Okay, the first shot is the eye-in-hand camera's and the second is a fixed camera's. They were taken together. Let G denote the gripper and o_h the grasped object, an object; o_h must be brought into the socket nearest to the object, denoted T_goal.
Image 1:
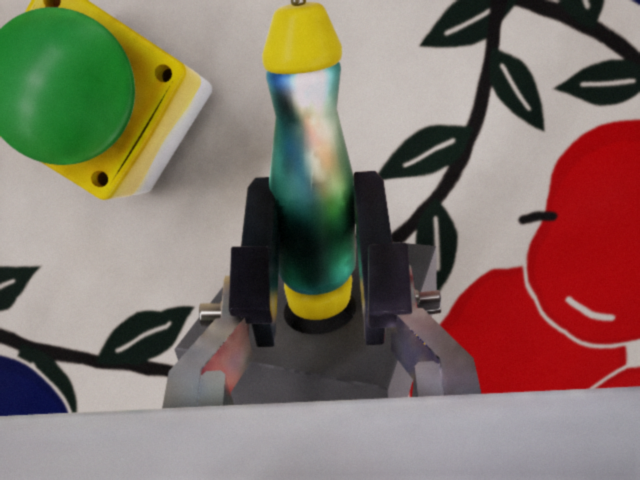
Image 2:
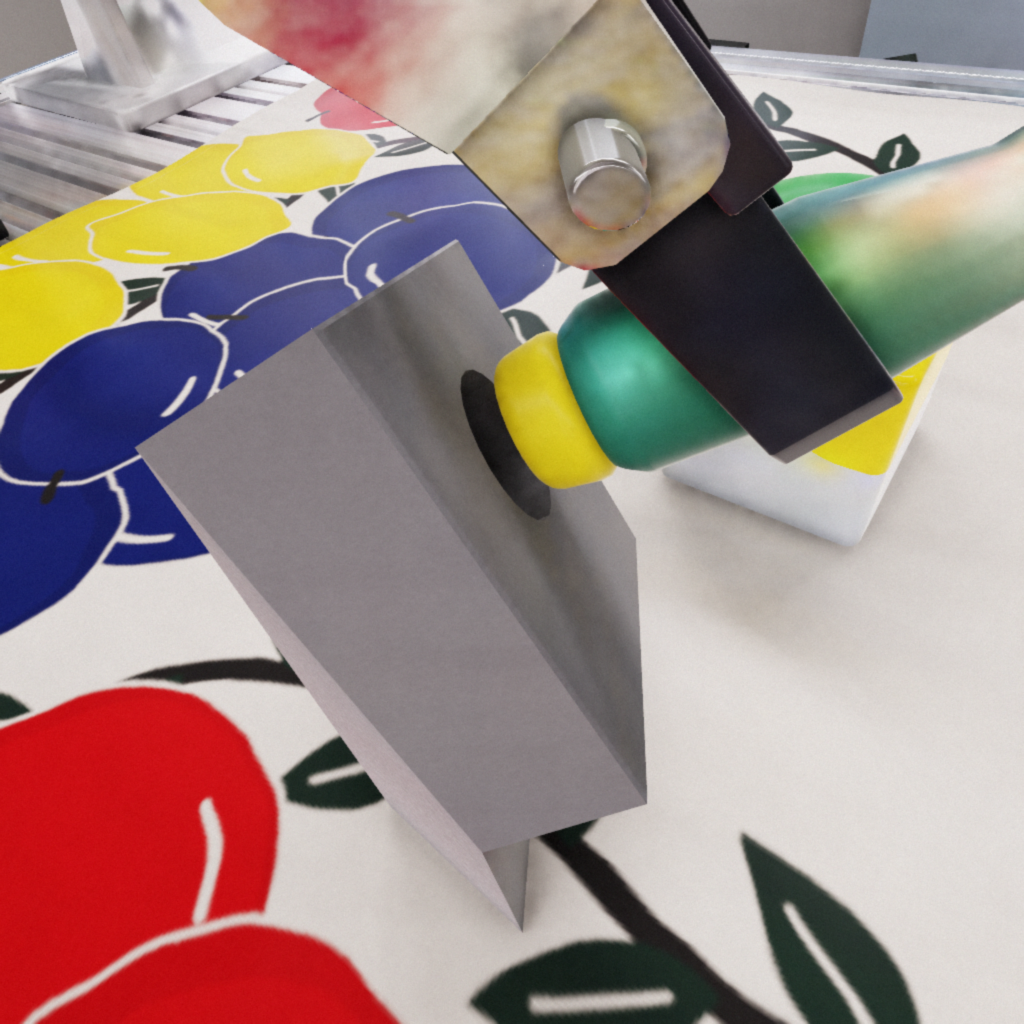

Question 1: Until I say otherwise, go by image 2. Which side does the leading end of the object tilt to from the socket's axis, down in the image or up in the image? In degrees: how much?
Up, 3°
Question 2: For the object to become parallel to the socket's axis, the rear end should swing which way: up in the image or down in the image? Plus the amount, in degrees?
Up, 3°
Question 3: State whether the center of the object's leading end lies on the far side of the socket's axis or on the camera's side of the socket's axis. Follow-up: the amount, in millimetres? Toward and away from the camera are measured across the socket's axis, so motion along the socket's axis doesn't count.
Camera's side, 1.4 mm
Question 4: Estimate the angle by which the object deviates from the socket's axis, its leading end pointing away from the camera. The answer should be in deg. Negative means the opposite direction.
-1
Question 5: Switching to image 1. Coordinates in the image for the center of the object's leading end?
(319, 303)
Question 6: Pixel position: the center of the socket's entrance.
(319, 308)
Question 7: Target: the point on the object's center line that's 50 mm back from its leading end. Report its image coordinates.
(303, 180)
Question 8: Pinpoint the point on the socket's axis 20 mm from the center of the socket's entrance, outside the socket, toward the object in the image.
(313, 265)
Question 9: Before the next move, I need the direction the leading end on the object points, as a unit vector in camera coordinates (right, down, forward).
[0.11, 0.86, 0.49]
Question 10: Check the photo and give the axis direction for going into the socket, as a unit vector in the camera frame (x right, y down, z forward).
[0.11, 0.83, 0.54]
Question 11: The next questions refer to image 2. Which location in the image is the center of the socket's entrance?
(508, 444)
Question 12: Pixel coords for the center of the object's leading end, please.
(523, 428)
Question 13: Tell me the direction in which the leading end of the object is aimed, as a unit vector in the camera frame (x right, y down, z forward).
[-0.87, 0.37, 0.32]
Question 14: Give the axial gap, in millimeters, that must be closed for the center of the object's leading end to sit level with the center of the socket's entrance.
4.0 mm
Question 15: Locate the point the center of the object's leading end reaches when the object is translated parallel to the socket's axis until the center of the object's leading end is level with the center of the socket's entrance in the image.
(503, 439)
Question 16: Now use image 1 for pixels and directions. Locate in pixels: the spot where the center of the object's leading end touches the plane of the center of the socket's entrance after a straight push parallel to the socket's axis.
(321, 311)
